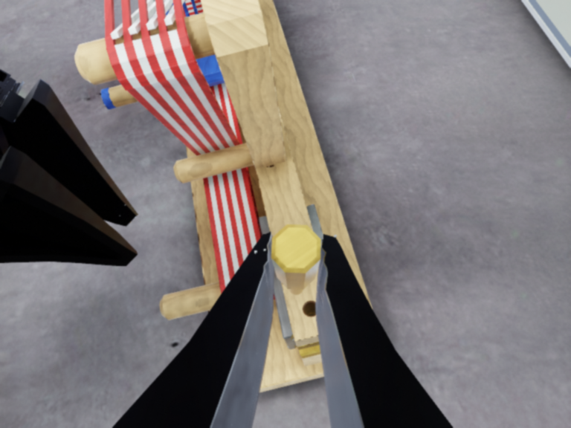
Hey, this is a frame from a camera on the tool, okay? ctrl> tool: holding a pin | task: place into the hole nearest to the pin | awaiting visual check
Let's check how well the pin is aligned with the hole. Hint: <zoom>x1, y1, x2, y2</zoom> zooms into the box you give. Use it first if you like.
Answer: <zoom>250, 250, 370, 370</zoom>
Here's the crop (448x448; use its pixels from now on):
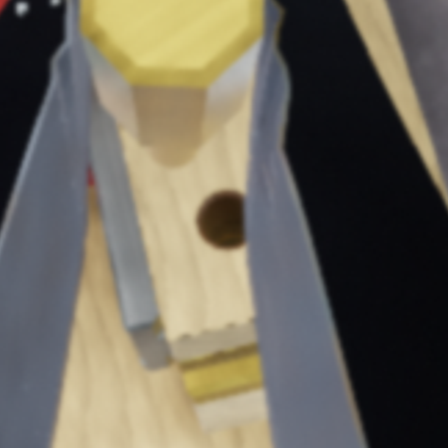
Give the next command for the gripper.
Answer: Tilt the pin's tail end 2 degrees to the left and 13 degrees away from the viewer, pivoting on its leading end. Move the pin 3.9 mm to the right and 1.7 mm away from the viewer. Then guide it straight in.
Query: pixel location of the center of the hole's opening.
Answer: [227, 219]
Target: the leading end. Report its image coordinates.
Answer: [172, 140]
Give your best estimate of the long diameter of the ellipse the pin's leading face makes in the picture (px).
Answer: 57
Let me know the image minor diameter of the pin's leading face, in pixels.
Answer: 56
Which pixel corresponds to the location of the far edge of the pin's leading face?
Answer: [166, 113]
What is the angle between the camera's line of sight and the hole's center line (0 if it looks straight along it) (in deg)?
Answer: 17
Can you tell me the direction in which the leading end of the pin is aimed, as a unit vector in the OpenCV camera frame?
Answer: [0.02, 0.28, 0.96]
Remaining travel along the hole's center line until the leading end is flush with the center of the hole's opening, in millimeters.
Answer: 37.5 mm
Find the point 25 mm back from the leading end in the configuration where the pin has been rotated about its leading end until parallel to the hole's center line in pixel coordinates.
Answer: [148, 51]
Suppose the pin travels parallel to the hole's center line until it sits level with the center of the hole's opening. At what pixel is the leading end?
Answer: [199, 239]
